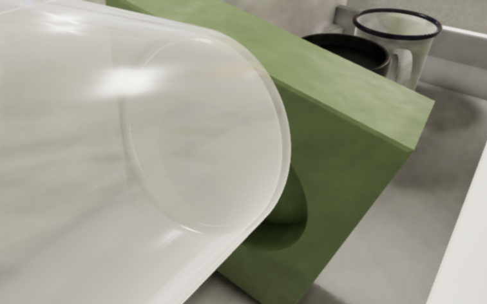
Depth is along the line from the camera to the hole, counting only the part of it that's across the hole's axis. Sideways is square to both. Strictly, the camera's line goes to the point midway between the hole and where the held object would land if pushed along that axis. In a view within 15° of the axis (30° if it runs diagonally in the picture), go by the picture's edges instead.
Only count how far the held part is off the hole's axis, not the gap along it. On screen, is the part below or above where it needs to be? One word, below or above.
above
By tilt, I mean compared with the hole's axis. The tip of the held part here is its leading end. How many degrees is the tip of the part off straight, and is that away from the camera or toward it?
16°, away from the camera
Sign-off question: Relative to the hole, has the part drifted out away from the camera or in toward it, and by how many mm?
In toward the camera, 28 mm
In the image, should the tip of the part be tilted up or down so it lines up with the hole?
up
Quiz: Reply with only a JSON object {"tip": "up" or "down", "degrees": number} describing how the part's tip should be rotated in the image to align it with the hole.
{"tip": "up", "degrees": 12}
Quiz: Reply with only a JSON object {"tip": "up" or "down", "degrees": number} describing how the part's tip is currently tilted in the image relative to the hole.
{"tip": "down", "degrees": 12}
